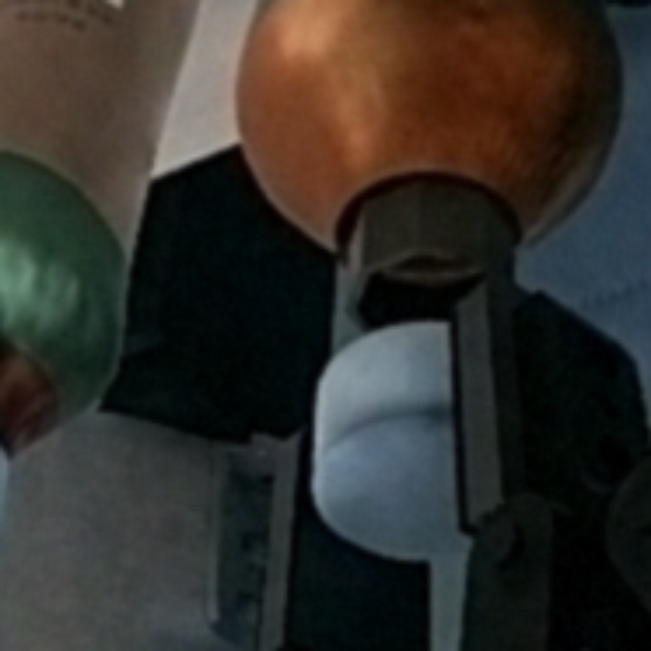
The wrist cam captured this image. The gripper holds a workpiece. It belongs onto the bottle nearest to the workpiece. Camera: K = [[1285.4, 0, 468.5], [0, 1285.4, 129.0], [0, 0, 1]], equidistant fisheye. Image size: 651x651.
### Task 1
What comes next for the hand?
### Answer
Tilt the workpiece's tail end 4° away from the camera, pivoting on its leading end. Then guide it straight on.
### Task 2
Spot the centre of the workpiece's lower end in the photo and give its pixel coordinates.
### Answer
(429, 396)
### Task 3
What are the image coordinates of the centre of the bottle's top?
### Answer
(430, 307)
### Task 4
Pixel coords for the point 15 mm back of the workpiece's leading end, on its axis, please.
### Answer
(431, 484)
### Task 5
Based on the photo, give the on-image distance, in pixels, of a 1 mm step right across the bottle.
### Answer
7.1
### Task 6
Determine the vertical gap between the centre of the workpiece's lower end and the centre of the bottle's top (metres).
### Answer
0.016 m
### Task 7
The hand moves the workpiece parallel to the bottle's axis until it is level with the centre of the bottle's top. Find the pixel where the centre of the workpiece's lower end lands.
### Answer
(429, 306)
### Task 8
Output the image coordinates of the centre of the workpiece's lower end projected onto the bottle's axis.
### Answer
(430, 396)
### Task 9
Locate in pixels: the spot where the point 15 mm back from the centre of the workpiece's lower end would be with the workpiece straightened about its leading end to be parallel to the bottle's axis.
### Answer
(428, 489)
